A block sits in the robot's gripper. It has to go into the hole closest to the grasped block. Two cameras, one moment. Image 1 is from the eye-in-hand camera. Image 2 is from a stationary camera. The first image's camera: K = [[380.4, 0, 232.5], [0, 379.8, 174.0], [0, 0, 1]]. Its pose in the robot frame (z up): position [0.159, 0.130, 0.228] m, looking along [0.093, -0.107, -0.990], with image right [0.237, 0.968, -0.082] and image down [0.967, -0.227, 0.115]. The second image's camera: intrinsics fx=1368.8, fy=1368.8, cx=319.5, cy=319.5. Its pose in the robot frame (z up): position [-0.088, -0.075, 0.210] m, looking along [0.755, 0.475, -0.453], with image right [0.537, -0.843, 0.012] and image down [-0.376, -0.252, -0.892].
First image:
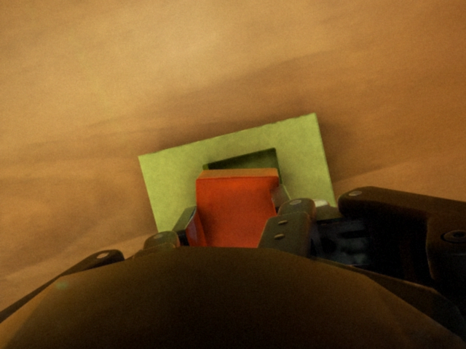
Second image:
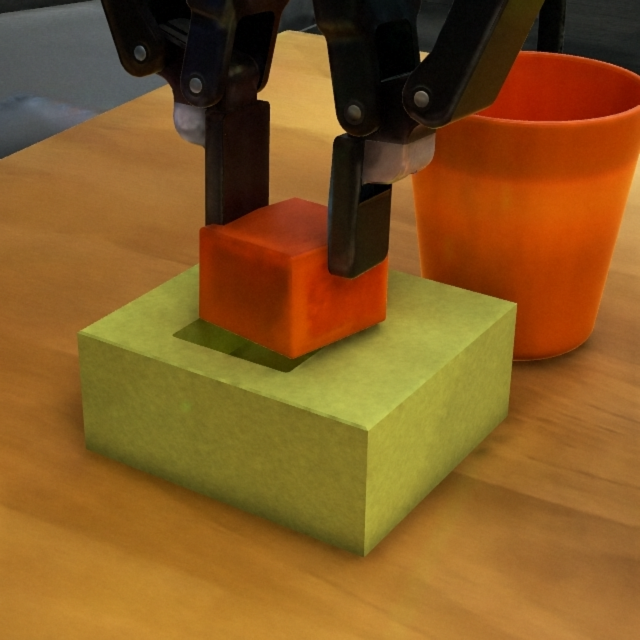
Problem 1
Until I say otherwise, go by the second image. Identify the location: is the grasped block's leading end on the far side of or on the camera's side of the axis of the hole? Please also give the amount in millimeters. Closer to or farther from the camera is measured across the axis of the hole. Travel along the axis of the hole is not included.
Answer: Far side, 1.8 mm
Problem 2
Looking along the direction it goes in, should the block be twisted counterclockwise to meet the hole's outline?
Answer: Yes.
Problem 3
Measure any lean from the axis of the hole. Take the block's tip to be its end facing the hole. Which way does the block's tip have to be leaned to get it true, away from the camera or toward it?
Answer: Away
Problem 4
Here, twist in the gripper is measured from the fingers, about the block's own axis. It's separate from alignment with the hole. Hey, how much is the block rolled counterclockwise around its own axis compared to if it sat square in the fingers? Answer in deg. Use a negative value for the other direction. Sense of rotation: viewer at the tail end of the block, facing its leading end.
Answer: -13.2
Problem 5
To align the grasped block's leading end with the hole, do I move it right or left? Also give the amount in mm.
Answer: Left, 6.7 mm
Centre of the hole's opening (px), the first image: (246, 192)
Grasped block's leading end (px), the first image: (240, 204)
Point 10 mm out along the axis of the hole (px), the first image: (245, 195)
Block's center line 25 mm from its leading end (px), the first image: (238, 217)
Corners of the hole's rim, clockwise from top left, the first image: (201, 164), (275, 147), (292, 219), (219, 235)
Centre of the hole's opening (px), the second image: (268, 327)
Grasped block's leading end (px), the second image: (292, 319)
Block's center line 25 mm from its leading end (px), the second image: (292, 234)
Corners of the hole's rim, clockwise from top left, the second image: (170, 335), (250, 286), (362, 319), (287, 373)
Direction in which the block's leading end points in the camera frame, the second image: [-0.01, 0.91, 0.41]
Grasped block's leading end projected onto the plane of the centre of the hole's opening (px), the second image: (292, 324)
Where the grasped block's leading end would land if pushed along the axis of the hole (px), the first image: (240, 203)
